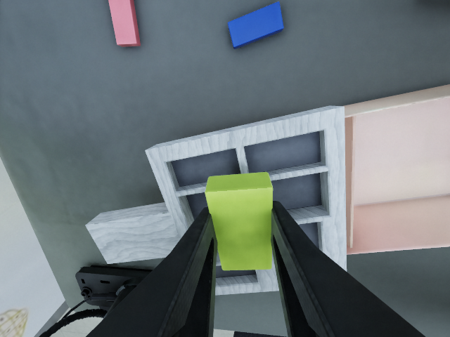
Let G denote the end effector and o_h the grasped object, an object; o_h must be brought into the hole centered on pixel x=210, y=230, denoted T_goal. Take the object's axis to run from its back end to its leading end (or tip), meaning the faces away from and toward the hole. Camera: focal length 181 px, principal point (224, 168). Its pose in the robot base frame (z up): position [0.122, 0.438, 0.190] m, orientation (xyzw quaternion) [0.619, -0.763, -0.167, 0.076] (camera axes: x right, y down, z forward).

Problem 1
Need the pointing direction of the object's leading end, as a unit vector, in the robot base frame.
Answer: [0.18, 0.00, -0.98]
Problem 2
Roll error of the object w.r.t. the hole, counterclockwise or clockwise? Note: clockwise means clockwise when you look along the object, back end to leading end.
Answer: Clockwise
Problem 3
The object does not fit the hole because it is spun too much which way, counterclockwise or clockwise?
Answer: clockwise
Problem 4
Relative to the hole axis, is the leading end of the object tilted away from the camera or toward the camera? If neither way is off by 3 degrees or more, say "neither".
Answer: Toward
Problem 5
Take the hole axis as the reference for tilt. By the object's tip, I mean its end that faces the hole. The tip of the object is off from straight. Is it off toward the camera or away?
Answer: toward
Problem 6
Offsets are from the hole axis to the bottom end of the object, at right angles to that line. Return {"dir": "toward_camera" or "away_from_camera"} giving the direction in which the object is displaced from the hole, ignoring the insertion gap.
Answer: {"dir": "toward_camera"}
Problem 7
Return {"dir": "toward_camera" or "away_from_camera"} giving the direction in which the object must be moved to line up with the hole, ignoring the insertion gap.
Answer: {"dir": "away_from_camera"}
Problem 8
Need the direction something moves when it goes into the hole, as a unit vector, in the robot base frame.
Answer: [0.00, 0.00, -1.00]
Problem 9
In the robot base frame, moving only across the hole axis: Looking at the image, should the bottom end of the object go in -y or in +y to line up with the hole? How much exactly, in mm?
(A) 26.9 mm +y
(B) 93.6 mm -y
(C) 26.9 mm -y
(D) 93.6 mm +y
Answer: A
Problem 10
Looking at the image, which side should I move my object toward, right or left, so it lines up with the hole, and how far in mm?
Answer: Left, 18.2 mm
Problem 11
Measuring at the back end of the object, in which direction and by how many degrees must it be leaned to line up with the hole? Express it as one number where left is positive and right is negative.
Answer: +4°
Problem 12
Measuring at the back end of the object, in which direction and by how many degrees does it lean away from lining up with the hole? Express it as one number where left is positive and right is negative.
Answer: -4°
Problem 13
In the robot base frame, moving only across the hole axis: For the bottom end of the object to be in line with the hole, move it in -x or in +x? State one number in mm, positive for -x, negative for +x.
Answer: +21.3
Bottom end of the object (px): (242, 217)
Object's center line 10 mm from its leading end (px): (242, 232)
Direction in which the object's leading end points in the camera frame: [0.05, -0.51, 0.86]
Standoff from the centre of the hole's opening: 19.9 mm
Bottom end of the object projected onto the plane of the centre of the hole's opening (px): (242, 199)
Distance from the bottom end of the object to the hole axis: 34.3 mm
